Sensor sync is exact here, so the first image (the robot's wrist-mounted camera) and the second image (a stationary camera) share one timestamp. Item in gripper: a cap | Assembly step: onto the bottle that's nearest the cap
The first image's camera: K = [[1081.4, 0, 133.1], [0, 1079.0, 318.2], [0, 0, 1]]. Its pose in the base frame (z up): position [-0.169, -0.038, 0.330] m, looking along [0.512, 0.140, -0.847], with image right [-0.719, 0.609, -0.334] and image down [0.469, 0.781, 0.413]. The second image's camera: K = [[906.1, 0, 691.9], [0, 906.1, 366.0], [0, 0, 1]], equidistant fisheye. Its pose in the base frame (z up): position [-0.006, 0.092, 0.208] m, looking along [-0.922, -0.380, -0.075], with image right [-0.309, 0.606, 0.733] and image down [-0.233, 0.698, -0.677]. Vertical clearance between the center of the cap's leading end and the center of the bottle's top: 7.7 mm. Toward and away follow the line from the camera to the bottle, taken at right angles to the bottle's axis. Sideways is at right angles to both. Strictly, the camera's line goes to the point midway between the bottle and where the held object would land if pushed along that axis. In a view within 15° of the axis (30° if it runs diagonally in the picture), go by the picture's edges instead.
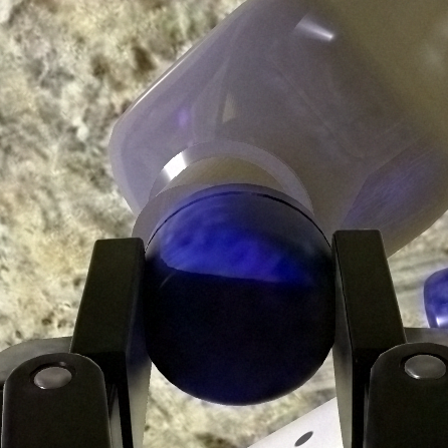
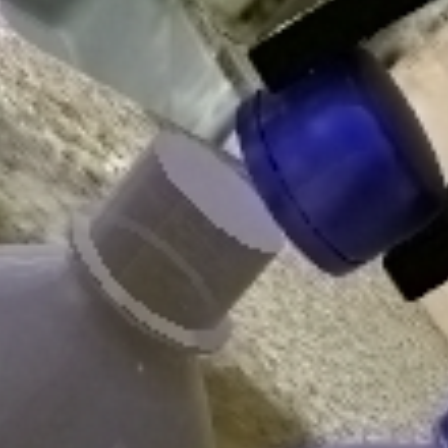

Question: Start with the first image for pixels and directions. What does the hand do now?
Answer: Tilt the cap's rear end 14° to the left and 5° toward the top of the picture, pivoting on its leading end. Shift the cap 8 mm to the left and 2 mm toward the bottom of the picture. Then slide it straight on.
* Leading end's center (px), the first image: (237, 270)
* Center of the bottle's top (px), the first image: (202, 256)
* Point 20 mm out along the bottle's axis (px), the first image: (165, 303)
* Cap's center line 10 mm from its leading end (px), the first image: (237, 300)
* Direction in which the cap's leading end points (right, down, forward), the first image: [0.09, -0.51, 0.86]
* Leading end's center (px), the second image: (295, 187)
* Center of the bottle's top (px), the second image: (220, 190)
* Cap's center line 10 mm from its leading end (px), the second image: (350, 152)
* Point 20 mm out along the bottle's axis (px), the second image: (310, 90)
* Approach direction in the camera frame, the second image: [-0.73, 0.68, 0.07]
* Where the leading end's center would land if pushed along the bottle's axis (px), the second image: (262, 224)
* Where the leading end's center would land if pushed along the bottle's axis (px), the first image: (249, 252)
